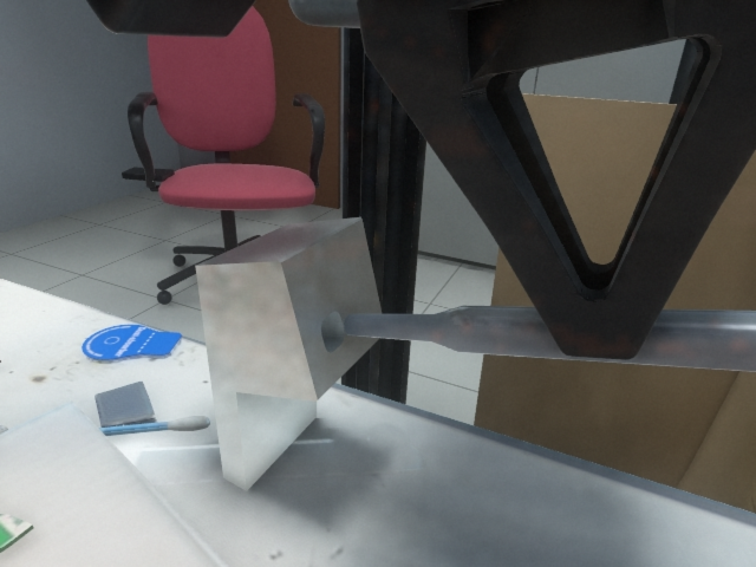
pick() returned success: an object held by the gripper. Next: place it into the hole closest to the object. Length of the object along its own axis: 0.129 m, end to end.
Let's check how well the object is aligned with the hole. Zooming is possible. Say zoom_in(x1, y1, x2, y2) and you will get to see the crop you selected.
zoom_in(300, 240, 470, 410)
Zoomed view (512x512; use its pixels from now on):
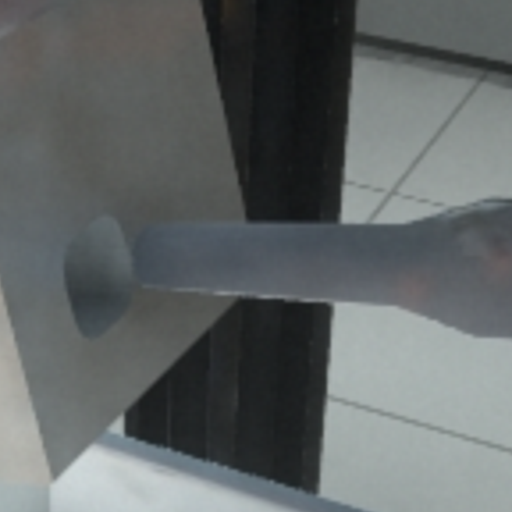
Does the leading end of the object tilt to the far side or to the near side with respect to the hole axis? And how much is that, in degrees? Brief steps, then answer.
Leading end at (142, 254)
30 mm back along its center line: (445, 267)
If it were straight, that would be at (442, 261)
The difference has a component of 3.2 px to the far side
At about 4.43 px/mm, that's 3.2 / 4.43 = 0.7 mm
Its back end leans asin(0.7 / 30) = 1° that way, so its leading end points to the near side
So: near side, 1°
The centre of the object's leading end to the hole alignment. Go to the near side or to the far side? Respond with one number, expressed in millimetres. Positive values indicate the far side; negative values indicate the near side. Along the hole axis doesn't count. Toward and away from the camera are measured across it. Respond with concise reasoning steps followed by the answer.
Leading end at (142, 254), hole at (99, 276)
Gap along the axis ≈ 1.1 mm
Pushed straight in, it lands at (132, 254)
Its miss has a component of 32.5 px to the far side
Scale that way ≈ 6.03 px/mm
Offset = 32.5 / 6.03 = 5.4 mm
So: -5.4
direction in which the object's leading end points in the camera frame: [-0.88, 0.00, 0.47]
